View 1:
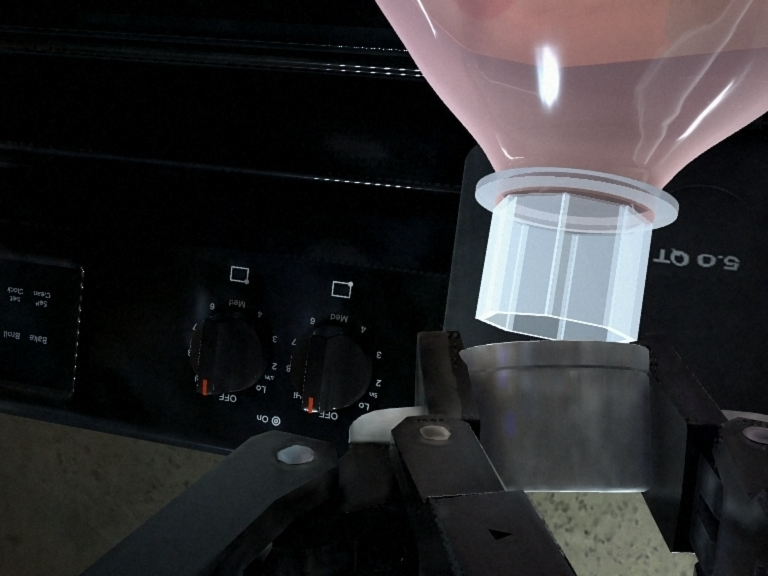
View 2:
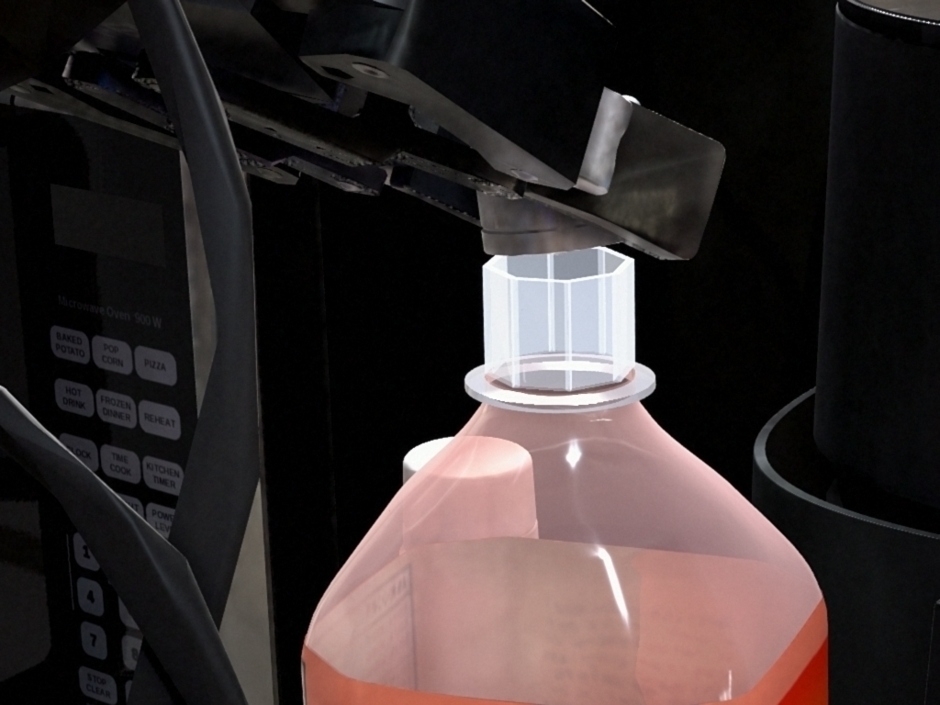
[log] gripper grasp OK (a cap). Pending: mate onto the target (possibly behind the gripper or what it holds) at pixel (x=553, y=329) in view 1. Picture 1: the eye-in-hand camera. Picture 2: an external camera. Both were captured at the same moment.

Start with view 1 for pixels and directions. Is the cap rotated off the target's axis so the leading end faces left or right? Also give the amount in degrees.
10 degrees left
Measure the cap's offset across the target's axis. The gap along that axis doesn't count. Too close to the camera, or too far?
Too far.
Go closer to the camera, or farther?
Closer.
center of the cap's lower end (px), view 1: [550, 351]
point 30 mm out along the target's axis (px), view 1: [526, 512]
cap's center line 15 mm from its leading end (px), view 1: [554, 440]
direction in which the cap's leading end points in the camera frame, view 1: [0.00, -0.98, 0.22]
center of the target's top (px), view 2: [559, 262]
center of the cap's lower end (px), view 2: [574, 240]
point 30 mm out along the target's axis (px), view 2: [555, 93]
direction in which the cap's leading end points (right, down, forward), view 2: [0.17, 0.97, 0.16]
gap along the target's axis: 3.0 mm
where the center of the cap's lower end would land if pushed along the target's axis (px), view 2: [574, 257]
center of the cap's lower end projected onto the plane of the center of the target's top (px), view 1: [553, 333]
